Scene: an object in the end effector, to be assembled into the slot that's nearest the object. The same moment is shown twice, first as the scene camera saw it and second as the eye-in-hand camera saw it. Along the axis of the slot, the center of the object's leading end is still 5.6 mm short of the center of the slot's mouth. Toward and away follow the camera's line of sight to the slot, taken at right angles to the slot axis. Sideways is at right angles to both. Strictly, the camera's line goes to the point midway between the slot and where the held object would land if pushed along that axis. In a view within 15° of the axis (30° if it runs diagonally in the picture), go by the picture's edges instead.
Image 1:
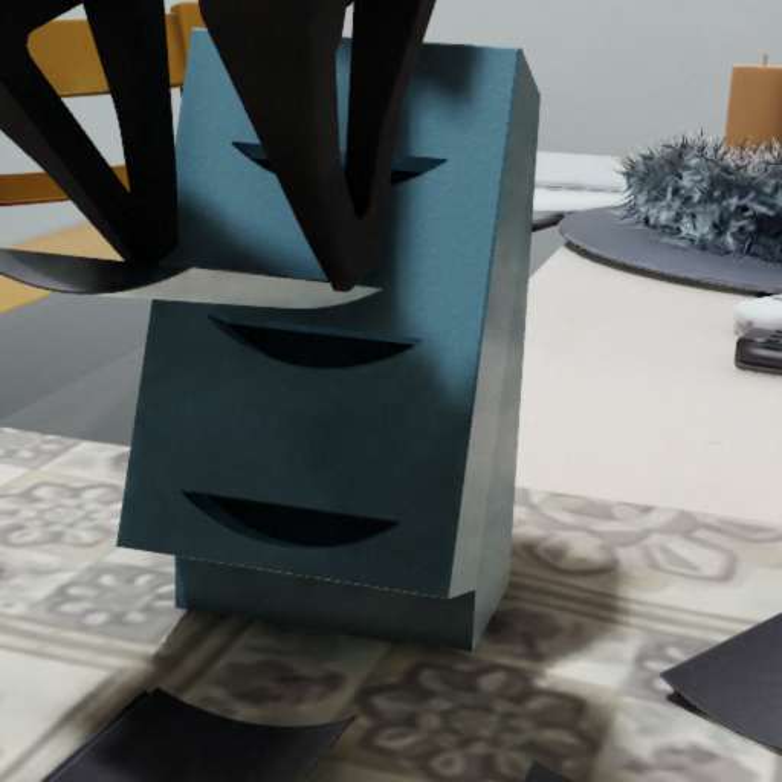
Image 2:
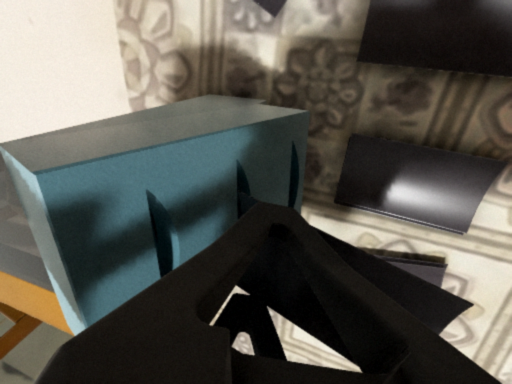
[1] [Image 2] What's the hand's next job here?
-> Tilt the object's rear end 2 degrees up in the image and 12 degrees closer to the camera, pivoting on its leading end. Shift the object 12.4 mm up in the image and 4.3 mm farther from the camera. Then push it straight in.
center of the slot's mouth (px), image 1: (309, 346)
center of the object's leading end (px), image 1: (282, 292)
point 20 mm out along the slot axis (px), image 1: (284, 336)
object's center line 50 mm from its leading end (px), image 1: (165, 282)
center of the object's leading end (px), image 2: (236, 235)
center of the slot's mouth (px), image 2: (244, 209)
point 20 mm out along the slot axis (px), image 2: (277, 224)
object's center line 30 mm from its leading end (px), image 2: (295, 269)
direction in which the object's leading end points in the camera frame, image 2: [-0.82, -0.39, 0.42]
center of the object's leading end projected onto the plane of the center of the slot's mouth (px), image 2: (227, 231)
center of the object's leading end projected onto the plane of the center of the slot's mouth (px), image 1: (289, 296)
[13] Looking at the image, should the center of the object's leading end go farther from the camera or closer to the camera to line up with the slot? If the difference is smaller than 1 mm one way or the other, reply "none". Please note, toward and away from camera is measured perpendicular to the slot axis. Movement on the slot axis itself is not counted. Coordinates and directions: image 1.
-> closer
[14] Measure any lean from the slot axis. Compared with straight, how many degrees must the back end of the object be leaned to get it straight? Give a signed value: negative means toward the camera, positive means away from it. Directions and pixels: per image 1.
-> -7°
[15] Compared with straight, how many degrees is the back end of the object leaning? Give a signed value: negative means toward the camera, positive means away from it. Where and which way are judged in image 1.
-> +7°
